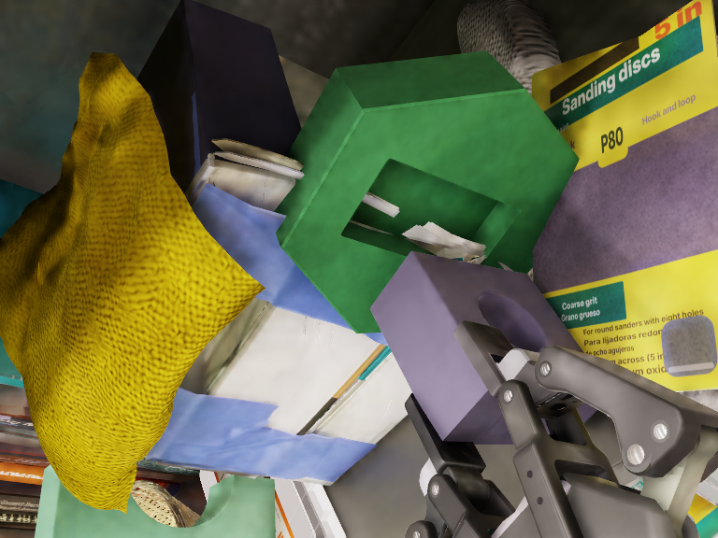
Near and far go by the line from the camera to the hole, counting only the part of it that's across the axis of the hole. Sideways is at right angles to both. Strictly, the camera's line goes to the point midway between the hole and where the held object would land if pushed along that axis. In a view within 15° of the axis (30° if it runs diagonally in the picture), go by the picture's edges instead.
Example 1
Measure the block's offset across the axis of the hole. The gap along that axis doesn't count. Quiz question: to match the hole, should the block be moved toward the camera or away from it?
Toward it
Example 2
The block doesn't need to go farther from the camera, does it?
No, it doesn't.
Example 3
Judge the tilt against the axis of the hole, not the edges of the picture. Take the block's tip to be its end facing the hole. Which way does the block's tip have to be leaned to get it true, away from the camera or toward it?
Away
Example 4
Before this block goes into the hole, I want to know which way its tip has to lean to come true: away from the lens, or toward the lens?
Away from the lens
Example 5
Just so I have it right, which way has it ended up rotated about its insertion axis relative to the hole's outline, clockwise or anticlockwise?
Anticlockwise
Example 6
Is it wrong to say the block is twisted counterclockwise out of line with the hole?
No
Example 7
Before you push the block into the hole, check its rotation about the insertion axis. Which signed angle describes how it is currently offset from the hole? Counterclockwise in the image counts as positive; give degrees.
+2°
